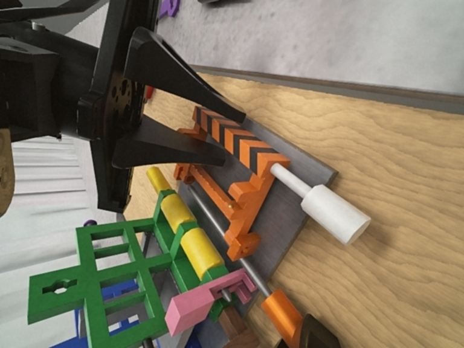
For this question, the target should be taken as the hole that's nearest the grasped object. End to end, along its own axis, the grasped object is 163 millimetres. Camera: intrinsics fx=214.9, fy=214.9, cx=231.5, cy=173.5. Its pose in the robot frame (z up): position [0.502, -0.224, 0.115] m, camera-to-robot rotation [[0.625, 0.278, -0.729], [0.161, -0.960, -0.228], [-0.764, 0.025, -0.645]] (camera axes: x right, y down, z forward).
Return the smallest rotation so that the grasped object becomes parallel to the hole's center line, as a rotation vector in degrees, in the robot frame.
[-1, -4, 5]
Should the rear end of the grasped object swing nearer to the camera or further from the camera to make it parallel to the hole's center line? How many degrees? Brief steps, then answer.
If it were straight, the grasped object would be seen about 45° from end-on
It's seen about 51° from end-on
Its rear end leans 51 - 45 = 6° further from the camera, so its leading end points nearer to the camera
=> Nearer, 6°
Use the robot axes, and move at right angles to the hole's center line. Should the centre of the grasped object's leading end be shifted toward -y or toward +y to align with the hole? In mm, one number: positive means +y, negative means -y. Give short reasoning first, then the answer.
Move to the right ≈ 4.4 mm, along [0.19, 0.66, -0.73]
Move further from the camera ≈ 0.4 mm, along [-0.21, -0.70, -0.69]
y: 4.4 × 0.66 + 0.4 × -0.7 = 2.6 mm
=> +2.6
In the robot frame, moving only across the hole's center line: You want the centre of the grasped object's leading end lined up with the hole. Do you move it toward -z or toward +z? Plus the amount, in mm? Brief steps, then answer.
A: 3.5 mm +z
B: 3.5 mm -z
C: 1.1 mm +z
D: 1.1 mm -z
Move to the right ≈ 4.4 mm, along [0.19, 0.66, -0.73]
Move further from the camera ≈ 0.4 mm, along [-0.21, -0.70, -0.69]
z: 4.4 × -0.73 + 0.4 × -0.69 = -3.5 mm
=> B
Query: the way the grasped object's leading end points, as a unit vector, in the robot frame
[-0.93, 0.36, 0.07]
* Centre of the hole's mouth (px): (190, 179)
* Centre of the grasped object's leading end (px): (188, 184)
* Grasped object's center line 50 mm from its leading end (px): (216, 223)
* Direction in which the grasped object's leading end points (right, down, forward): [-0.57, -0.61, 0.55]
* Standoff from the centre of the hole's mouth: 4.9 mm
